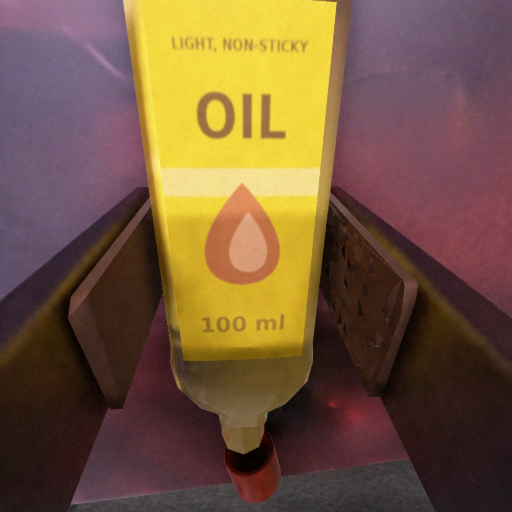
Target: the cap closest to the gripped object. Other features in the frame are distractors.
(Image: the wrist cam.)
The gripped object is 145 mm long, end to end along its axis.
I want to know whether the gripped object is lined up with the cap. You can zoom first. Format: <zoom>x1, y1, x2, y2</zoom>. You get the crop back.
<zoom>110, 262, 360, 512</zoom>
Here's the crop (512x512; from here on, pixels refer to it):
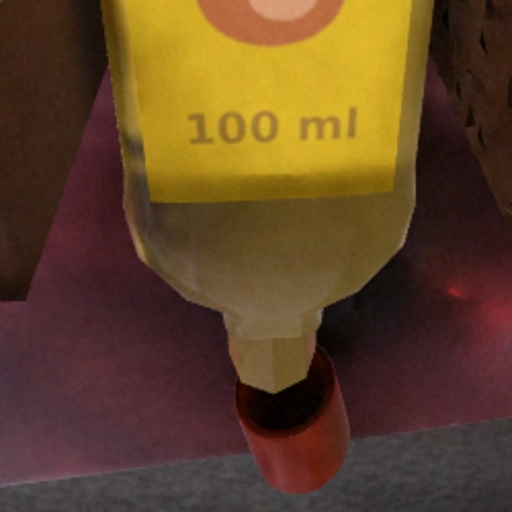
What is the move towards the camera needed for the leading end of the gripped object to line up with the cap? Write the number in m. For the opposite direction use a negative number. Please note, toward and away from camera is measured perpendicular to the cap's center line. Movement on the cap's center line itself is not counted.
-0.0016
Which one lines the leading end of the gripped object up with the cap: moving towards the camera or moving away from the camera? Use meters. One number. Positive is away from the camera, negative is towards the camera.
0.0016
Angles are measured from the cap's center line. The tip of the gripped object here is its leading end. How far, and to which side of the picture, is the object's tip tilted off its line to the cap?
11° to the left
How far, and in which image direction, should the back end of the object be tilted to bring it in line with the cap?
11° to the left
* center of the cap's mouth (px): (283, 382)
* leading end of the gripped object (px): (272, 349)
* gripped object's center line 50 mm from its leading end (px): (270, 129)
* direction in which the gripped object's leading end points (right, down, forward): [-0.01, 0.91, 0.42]
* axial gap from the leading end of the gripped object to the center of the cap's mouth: 0.0121 m
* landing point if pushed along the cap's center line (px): (285, 390)
